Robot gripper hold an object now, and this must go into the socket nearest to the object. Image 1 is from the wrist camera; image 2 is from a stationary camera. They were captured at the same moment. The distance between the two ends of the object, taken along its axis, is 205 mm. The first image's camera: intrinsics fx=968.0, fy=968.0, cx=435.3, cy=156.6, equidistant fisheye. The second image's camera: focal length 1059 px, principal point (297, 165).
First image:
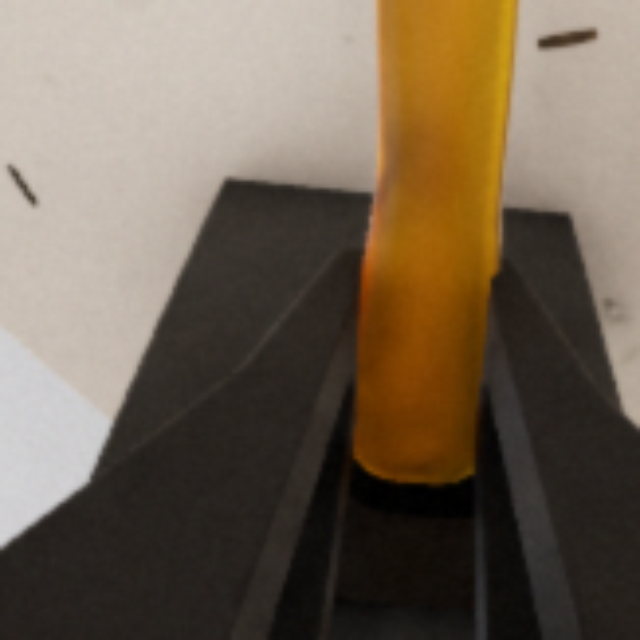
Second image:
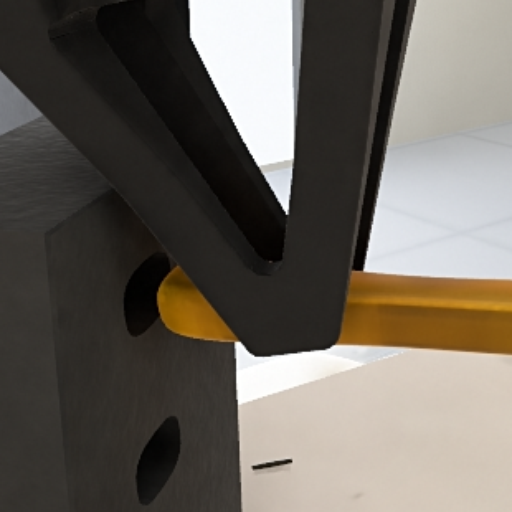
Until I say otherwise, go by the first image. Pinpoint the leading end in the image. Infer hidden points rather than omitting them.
(416, 469)

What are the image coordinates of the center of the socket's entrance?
(418, 485)

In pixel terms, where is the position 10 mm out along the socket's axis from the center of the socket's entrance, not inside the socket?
(426, 428)

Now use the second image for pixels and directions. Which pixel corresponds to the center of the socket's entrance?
(148, 292)

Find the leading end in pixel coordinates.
(165, 293)

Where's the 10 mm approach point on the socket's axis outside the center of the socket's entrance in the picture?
(204, 297)

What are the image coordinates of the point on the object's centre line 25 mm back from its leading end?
(309, 303)

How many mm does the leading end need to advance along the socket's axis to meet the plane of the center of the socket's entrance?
3 mm

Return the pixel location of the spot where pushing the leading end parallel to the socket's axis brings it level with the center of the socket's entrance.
(150, 292)

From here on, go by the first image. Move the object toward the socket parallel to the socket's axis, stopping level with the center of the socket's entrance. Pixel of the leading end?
(414, 484)

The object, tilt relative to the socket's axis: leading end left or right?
right

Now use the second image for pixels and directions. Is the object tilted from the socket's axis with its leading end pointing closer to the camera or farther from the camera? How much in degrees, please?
3° closer

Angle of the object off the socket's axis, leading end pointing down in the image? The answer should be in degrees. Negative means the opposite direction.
1
